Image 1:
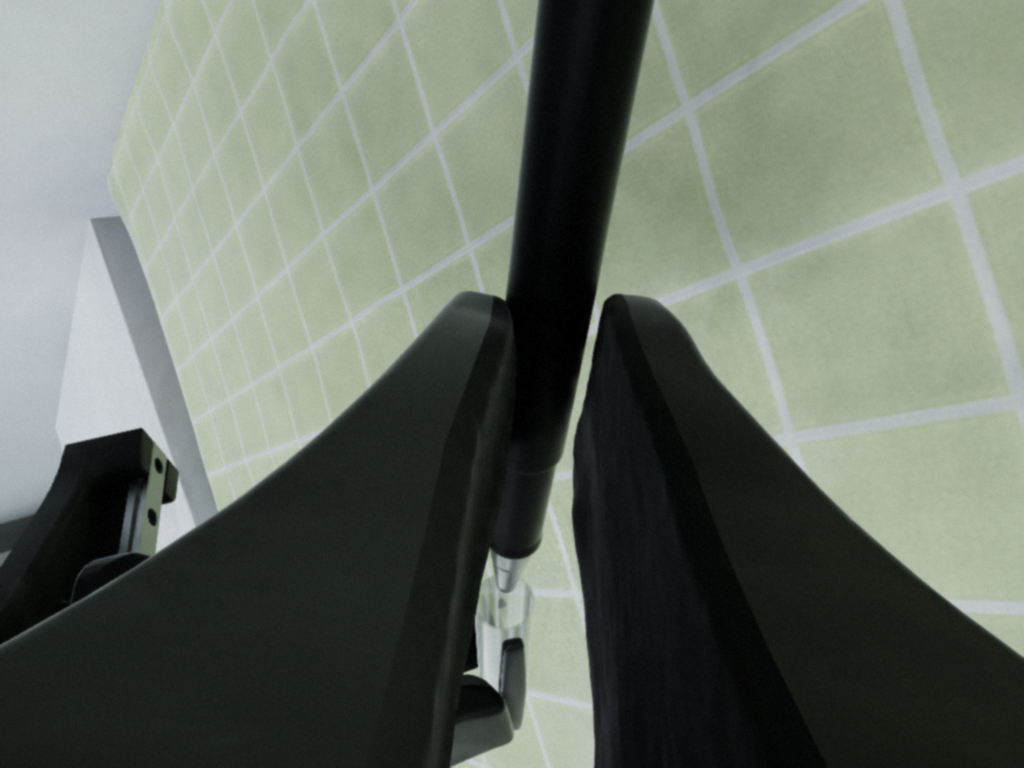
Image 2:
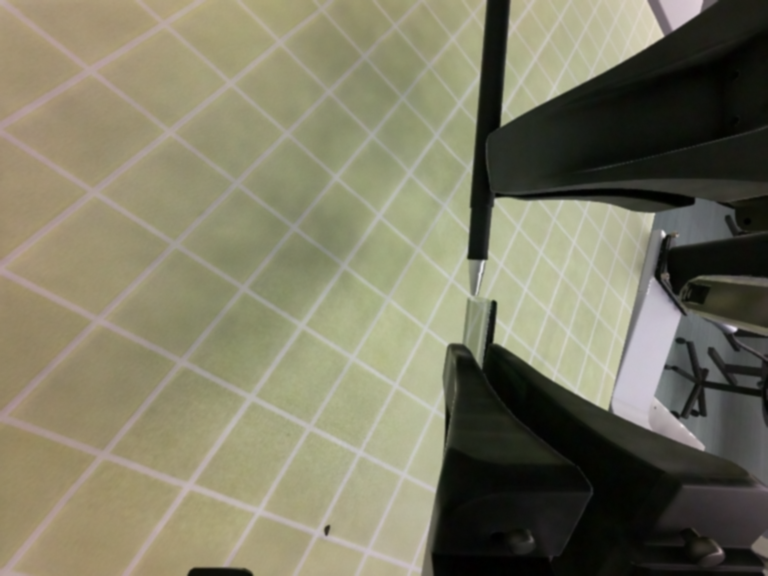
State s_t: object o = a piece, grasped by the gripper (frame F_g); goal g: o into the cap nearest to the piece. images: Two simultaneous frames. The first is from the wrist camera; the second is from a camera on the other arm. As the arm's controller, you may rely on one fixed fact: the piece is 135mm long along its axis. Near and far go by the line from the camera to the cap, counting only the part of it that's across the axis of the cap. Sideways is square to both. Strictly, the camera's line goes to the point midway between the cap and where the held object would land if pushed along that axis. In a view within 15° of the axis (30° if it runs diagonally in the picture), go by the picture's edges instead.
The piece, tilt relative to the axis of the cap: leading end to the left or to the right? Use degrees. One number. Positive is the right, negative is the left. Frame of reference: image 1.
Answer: -4

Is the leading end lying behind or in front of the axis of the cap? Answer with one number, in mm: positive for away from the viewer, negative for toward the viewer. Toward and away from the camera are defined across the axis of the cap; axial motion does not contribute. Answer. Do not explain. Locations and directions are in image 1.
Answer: 2

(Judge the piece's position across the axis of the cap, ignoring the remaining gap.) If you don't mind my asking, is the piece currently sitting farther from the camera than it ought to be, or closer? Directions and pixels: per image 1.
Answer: farther

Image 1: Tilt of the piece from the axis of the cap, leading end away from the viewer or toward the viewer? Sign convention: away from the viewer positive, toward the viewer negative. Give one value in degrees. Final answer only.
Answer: -1

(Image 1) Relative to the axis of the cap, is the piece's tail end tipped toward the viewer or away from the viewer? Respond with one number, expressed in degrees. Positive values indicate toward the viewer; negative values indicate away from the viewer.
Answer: -1
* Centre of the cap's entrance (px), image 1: (504, 600)
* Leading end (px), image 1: (505, 584)
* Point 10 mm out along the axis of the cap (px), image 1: (504, 571)
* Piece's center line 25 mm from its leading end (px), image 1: (519, 497)
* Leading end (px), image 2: (474, 295)
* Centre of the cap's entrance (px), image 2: (478, 299)
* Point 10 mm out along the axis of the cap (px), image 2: (481, 276)
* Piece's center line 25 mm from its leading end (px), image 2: (479, 236)
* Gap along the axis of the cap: 1 mm
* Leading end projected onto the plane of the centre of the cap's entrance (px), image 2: (473, 298)
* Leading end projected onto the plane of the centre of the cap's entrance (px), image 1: (505, 589)

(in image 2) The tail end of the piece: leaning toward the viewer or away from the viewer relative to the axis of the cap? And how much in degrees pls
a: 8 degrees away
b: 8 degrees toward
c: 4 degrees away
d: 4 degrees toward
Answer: c

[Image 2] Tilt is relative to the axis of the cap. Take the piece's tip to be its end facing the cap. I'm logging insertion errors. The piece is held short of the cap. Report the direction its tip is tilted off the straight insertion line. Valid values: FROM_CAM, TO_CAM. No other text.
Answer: TO_CAM
